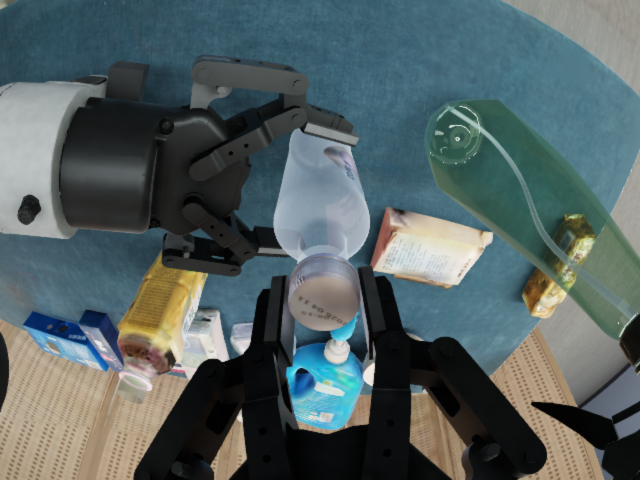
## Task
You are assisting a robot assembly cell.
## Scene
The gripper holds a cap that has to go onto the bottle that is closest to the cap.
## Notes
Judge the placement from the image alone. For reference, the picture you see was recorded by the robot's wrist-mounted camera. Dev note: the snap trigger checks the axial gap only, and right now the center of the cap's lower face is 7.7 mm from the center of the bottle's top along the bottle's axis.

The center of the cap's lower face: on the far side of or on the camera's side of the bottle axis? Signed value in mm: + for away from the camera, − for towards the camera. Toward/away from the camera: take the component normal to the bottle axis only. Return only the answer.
4.9

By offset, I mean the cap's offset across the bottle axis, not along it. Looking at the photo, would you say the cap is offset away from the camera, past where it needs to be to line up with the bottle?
Yes

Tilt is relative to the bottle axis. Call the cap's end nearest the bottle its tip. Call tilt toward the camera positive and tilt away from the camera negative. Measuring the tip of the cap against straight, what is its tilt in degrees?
-11°

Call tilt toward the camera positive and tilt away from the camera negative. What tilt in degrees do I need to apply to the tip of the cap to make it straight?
+11°

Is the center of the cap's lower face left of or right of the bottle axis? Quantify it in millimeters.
0.4 mm right

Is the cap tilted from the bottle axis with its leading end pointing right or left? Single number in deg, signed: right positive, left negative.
1
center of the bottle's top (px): x=322, y=265
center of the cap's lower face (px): x=324, y=283
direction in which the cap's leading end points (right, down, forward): [0.01, -0.42, 0.91]
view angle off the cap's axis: 33°
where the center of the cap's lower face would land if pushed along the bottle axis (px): x=323, y=272
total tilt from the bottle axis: 12°
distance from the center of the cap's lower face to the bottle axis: 4.9 mm
